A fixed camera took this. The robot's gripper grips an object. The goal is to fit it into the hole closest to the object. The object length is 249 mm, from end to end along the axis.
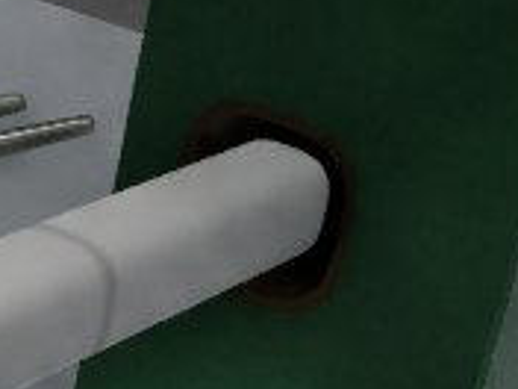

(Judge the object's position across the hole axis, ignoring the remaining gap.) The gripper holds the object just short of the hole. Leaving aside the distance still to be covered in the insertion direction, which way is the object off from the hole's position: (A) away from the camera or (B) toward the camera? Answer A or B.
B
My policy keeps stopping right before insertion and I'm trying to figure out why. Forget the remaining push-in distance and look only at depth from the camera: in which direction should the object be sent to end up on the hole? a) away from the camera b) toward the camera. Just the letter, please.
a
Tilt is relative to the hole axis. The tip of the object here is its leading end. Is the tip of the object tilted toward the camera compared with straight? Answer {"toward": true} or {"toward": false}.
{"toward": true}
